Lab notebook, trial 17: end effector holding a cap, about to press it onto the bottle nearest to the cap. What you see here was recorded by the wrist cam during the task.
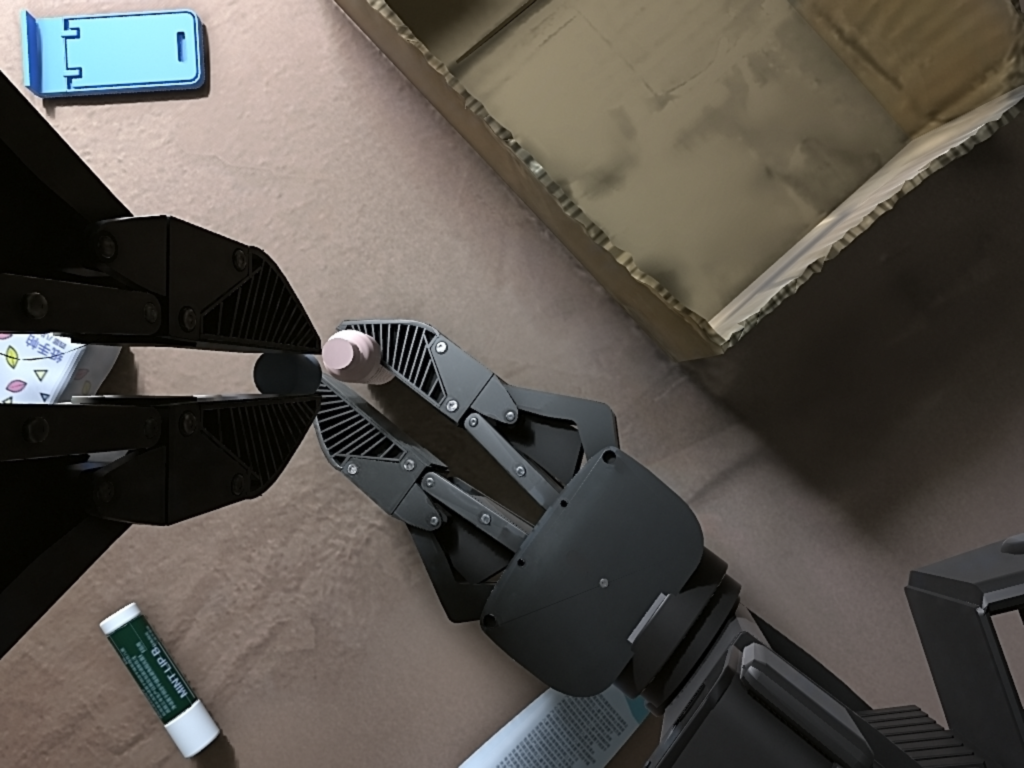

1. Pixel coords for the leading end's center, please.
[302, 375]
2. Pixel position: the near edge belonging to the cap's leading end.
[323, 378]
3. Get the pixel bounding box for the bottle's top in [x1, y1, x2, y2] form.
[321, 337, 353, 368]
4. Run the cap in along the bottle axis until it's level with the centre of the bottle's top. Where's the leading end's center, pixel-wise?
[327, 377]
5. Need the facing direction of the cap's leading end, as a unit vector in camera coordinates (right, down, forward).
[0.25, 0.01, 0.97]
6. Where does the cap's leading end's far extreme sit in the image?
[282, 371]
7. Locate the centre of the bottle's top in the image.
[337, 353]
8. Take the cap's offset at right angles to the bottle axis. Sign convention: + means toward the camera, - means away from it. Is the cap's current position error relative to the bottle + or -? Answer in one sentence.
The error is -.
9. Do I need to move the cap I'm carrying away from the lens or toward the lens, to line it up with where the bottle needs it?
I need to move it toward the lens.
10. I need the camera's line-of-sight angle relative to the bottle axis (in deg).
15.8°
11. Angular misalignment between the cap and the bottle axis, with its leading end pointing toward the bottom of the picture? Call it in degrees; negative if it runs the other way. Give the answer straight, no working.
-2.5
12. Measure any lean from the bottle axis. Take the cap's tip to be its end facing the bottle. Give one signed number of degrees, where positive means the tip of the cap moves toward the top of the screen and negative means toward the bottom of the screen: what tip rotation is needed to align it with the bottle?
-2.5
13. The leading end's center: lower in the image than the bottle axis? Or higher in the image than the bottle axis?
lower
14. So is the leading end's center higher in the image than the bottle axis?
no
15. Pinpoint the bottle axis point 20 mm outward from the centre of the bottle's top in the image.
[321, 349]
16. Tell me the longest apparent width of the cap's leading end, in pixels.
47 px
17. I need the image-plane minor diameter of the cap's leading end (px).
41 px
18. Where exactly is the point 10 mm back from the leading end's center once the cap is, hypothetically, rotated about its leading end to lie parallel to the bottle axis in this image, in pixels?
[291, 374]
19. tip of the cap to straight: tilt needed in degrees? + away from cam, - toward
+14.5°
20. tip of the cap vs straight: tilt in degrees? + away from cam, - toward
-14.5°
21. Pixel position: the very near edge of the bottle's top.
[353, 355]
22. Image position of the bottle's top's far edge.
[321, 351]
